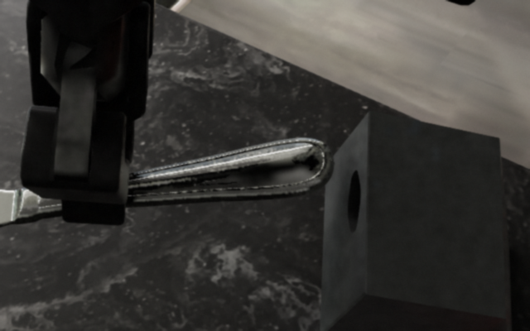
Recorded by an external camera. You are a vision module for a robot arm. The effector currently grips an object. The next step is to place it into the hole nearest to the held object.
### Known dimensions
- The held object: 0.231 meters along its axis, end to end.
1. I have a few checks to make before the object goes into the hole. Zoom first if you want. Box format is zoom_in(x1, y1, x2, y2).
zoom_in(90, 0, 380, 290)
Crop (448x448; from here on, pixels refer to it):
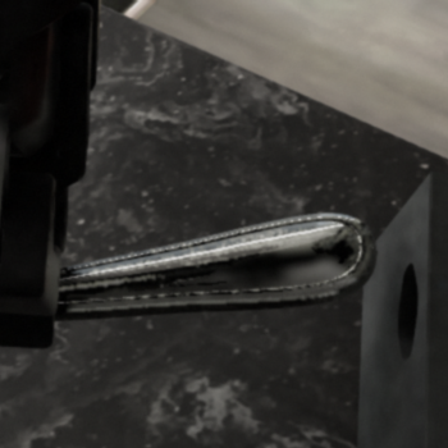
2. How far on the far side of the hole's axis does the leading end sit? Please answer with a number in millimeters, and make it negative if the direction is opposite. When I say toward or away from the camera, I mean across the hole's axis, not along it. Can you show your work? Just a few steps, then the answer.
Leading end at (376, 249), hole at (407, 311)
Gap along the axis ≈ 6.4 mm
Pushed straight in, it lands at (403, 255)
Its miss has a component of 15.6 px to the far side
Scale that way ≈ 1.41 px/mm
Offset = 15.6 / 1.41 = 11.1 mm
So: 11.1
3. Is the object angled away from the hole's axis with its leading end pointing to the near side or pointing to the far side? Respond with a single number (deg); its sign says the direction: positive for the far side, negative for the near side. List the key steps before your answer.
If it were straight, the object would be seen about 73° from end-on
It's seen about 99° from end-on
Its rear end leans 99 - 73 = 26° to the far side, so its leading end points to the near side
So: -26
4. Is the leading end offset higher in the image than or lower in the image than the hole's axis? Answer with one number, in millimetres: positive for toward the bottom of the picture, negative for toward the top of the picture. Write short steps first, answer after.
Leading end at (376, 249), hole at (407, 311)
Gap along the axis ≈ 6.4 mm
Pushed straight in, it lands at (403, 255)
Its miss has a component of 54.5 px toward the top of the picture
Scale that way ≈ 4.56 px/mm
Offset = 54.5 / 4.56 = 12.0 mm
So: -12.0
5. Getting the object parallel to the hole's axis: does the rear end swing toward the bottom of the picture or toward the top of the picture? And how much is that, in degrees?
19° up
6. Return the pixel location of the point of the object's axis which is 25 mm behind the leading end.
(267, 265)
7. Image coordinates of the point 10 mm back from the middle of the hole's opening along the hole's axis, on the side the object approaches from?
(364, 303)
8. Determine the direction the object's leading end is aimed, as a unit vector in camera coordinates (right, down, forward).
[0.97, -0.14, -0.21]
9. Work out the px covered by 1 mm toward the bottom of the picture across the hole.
4.6
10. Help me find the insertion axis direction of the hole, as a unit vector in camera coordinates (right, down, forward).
[0.95, 0.19, 0.24]
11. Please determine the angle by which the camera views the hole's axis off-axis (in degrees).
72
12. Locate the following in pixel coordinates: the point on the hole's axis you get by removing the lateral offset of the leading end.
(380, 306)
